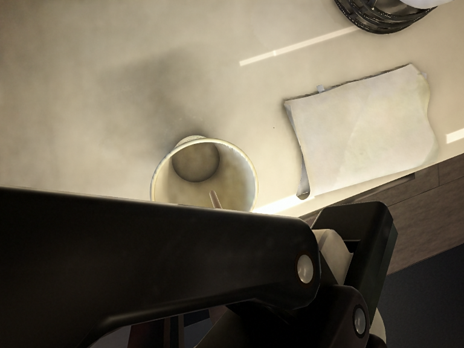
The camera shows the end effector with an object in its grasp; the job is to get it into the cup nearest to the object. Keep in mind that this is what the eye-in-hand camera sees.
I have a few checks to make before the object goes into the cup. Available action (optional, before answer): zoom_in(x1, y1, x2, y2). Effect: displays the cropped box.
zoom_in(130, 50, 320, 240)
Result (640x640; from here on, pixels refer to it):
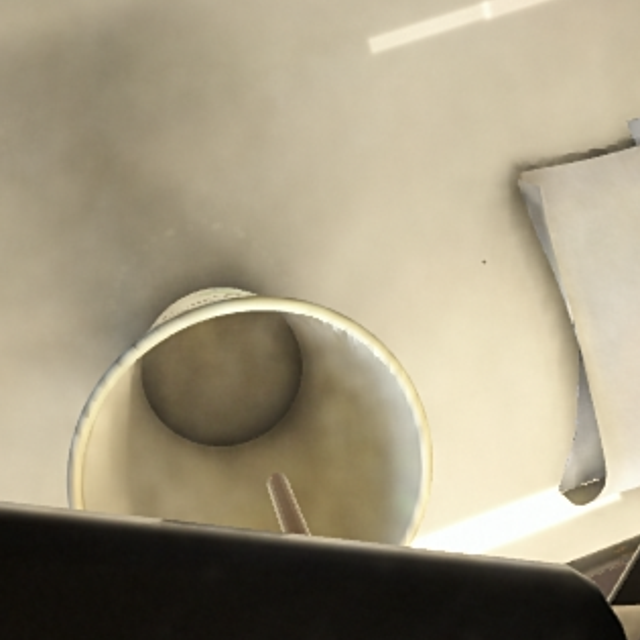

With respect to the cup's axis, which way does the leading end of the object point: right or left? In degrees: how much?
0°

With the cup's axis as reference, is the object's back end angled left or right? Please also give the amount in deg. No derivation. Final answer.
0°

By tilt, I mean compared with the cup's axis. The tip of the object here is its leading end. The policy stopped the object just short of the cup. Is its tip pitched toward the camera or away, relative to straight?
Its tip is pitched away from the camera.

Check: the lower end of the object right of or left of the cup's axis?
Right

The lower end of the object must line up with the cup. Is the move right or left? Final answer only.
Left

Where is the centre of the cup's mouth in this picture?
(256, 479)

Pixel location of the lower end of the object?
(276, 481)

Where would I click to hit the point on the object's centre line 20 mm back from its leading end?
(285, 503)

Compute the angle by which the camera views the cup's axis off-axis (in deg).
21

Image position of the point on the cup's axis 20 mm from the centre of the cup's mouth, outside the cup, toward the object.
(266, 511)

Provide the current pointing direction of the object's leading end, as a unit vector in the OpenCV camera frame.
[-0.16, -0.17, 0.97]

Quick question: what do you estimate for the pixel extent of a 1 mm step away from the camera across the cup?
3.9

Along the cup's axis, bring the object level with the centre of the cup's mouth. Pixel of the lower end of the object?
(273, 473)
